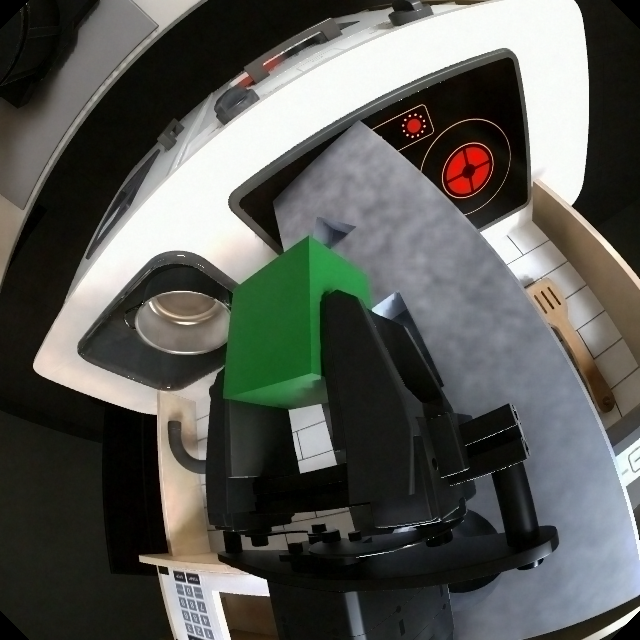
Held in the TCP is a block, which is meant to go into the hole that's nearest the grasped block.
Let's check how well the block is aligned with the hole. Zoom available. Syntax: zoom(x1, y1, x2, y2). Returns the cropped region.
zoom(250, 210, 540, 500)
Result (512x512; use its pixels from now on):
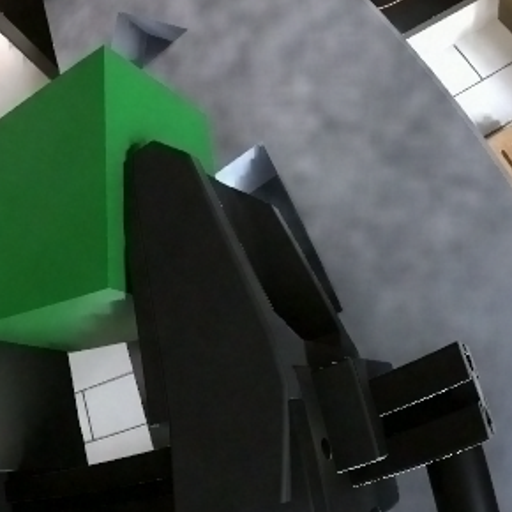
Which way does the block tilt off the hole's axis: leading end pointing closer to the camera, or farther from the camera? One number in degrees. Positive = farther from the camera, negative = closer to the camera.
-1
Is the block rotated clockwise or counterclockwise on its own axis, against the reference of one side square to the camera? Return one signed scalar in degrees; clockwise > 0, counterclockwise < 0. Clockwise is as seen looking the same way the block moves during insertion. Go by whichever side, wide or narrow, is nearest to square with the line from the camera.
-31
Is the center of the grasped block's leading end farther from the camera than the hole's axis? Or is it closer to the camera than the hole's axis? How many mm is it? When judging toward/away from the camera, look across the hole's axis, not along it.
Farther, 2.3 mm
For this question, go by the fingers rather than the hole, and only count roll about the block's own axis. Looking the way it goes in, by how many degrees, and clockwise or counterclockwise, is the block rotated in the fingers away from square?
It's rotated 10° clockwise away from square.
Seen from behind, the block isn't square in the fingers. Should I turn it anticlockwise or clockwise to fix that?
anticlockwise
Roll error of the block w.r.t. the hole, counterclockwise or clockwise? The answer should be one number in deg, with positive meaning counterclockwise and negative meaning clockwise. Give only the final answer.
-15
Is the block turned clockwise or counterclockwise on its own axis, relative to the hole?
Clockwise
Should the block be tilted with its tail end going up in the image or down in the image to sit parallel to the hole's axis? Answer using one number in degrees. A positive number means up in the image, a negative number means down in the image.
0
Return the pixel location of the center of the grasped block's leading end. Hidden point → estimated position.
(136, 239)
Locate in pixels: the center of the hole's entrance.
(220, 268)
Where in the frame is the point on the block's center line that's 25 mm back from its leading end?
(29, 198)
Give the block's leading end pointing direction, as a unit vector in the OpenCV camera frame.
[0.68, 0.31, 0.66]
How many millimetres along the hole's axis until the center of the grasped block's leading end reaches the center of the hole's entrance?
25.6 mm
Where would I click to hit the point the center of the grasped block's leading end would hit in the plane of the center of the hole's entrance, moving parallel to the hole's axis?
(211, 267)
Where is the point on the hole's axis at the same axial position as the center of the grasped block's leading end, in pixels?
(145, 241)
